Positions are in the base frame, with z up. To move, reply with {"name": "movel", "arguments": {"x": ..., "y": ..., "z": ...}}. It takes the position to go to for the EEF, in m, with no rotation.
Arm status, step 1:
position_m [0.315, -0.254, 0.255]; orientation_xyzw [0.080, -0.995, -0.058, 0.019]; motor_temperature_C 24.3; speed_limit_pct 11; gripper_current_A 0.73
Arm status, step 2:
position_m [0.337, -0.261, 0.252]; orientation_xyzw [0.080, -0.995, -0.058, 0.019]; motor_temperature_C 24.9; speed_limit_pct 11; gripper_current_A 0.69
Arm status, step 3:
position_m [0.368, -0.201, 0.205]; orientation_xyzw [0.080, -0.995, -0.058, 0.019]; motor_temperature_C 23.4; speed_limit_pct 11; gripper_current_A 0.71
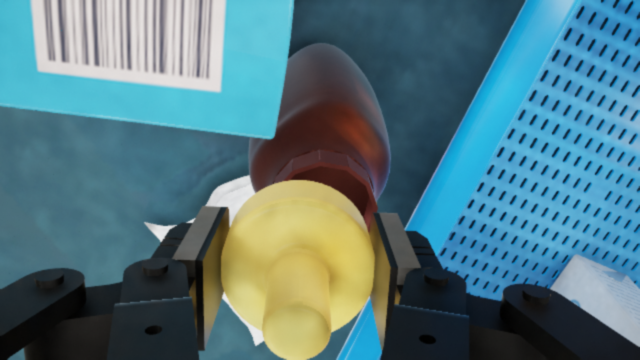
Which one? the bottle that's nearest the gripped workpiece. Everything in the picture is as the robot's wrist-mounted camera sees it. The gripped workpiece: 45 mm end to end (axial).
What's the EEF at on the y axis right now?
-0.201

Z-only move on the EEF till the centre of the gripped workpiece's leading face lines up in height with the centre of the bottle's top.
{"name": "movel", "arguments": {"x": 0.368, "y": -0.201, "z": 0.183}}
